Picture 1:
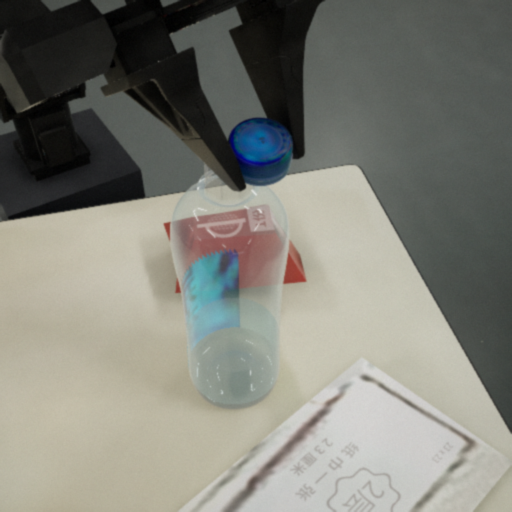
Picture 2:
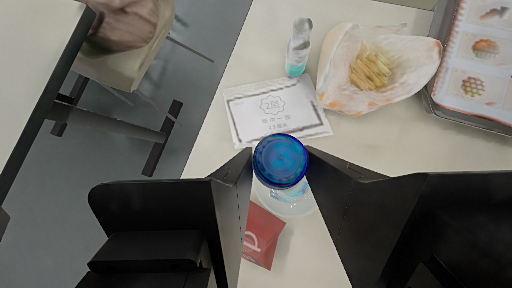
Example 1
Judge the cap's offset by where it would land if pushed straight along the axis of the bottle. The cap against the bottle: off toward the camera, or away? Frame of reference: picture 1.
toward the camera

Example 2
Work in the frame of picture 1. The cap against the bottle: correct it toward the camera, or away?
away

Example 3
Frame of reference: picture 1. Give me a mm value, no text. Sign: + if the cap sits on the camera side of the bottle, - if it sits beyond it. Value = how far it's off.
3.6

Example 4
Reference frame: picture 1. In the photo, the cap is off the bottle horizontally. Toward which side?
The right side

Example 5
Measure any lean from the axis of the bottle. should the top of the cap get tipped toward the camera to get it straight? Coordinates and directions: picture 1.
no

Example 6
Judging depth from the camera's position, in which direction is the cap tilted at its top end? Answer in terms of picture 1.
Toward the camera's position

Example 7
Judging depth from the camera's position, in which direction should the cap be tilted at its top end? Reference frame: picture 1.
Away from the camera's position
